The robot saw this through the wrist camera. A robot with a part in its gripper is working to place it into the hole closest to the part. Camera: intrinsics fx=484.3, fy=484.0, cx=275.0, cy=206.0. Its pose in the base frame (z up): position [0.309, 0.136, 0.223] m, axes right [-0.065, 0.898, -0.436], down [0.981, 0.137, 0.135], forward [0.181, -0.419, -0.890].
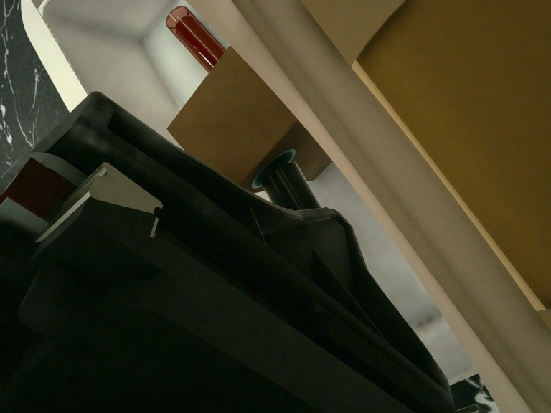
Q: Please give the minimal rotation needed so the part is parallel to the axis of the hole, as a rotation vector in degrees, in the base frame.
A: [-4, 3, 10]

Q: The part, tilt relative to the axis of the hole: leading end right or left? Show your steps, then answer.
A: Leading end at (278, 172)
10 mm back along its center line: (290, 195)
If it were straight, that would be at (295, 192)
The difference has a component of 5.3 px left
At about 2.66 px/mm, that's 5.3 / 2.66 = 2.0 mm
Its back end leans asin(2.0 / 10) = 12° that way, so its leading end points right
Final answer: right
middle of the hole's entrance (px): (273, 169)
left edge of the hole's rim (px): (255, 185)
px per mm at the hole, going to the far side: 0.7
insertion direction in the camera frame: [-0.64, -0.74, 0.20]
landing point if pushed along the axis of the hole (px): (272, 166)
